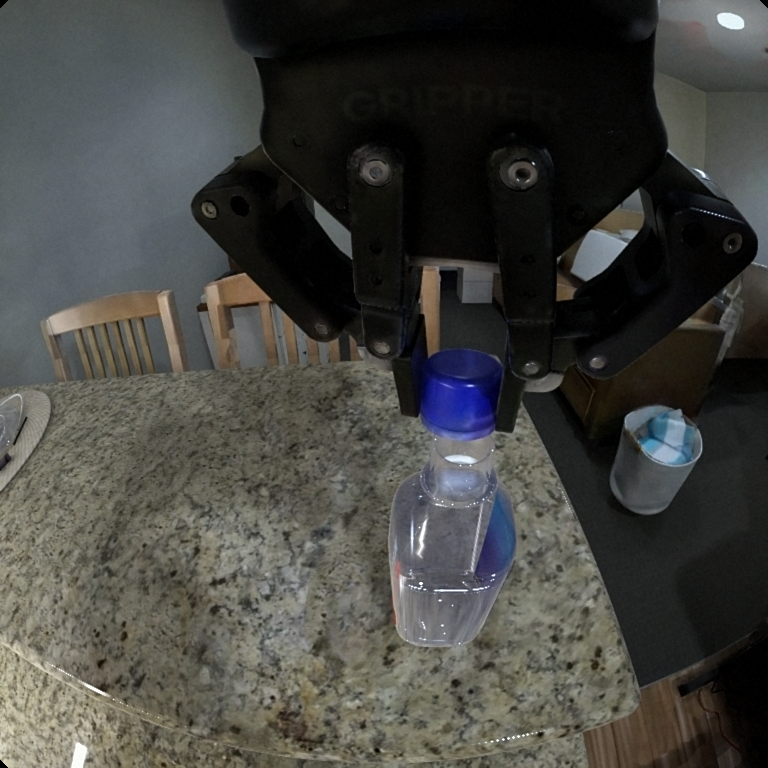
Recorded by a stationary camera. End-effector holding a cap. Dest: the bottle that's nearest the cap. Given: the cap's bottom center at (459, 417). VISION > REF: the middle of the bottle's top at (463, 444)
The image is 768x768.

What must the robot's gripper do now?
Swing the cap's top 4° toward the viewer, pivoting on its bottom. Shift the cap 3 mm to the right and 7 mm toward the viewer. Then push it straight on.

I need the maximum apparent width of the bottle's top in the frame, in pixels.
64 px

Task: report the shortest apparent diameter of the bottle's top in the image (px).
44 px

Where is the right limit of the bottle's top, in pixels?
(495, 447)

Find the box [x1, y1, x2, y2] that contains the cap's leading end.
[420, 396, 498, 441]

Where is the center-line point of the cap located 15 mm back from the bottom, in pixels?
(462, 383)

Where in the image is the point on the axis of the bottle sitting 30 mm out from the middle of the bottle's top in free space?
(470, 378)

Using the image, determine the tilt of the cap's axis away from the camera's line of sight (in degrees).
56°

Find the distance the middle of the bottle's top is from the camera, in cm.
14.5 cm

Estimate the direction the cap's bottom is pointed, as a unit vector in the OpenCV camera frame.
[0.02, 0.87, 0.49]

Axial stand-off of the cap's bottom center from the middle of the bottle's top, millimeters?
8 mm

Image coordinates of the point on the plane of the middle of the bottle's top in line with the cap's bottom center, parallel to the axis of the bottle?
(457, 432)

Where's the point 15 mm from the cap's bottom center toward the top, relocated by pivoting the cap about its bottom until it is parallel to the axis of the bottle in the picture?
(462, 385)
